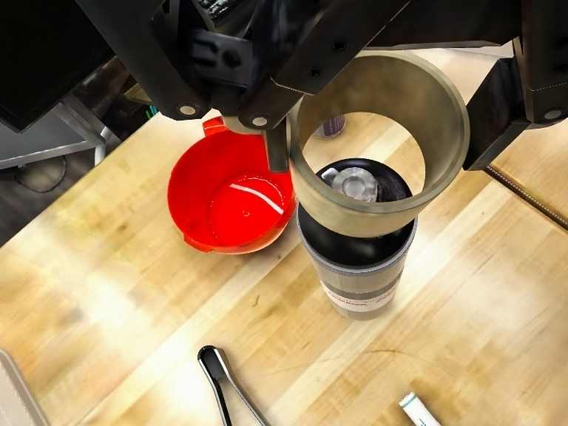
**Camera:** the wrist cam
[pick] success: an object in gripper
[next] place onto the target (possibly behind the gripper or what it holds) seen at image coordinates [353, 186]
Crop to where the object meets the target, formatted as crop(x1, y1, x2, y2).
crop(230, 60, 450, 280)
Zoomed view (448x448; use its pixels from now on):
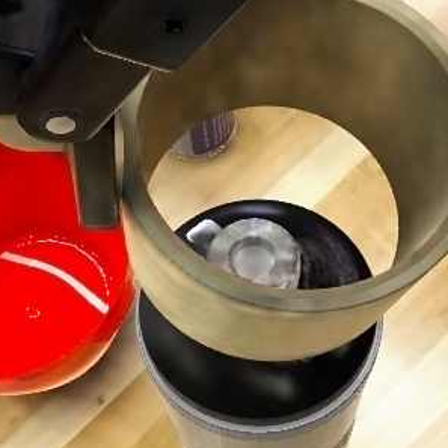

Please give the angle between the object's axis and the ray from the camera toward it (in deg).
20°

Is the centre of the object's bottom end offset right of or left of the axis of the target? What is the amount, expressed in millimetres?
Right, 4.0 mm

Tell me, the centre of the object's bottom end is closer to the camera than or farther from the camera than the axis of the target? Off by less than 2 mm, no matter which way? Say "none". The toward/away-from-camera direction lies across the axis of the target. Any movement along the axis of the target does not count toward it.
Closer

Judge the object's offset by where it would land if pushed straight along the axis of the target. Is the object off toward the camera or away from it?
toward

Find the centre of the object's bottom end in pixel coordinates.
x=268, y=221

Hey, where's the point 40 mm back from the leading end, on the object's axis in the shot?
x=293, y=146

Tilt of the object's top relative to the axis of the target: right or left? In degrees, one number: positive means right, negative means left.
6

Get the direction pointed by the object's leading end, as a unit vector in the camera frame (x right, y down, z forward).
[0.06, 0.24, 0.97]

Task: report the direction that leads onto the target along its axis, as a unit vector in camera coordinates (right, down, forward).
[0.17, 0.35, 0.92]

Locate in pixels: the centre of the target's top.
x=252, y=257

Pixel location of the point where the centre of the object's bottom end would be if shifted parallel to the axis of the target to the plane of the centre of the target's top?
x=269, y=269

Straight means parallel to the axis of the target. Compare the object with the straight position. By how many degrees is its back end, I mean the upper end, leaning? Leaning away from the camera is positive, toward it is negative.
-7°

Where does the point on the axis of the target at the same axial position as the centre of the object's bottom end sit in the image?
x=249, y=208
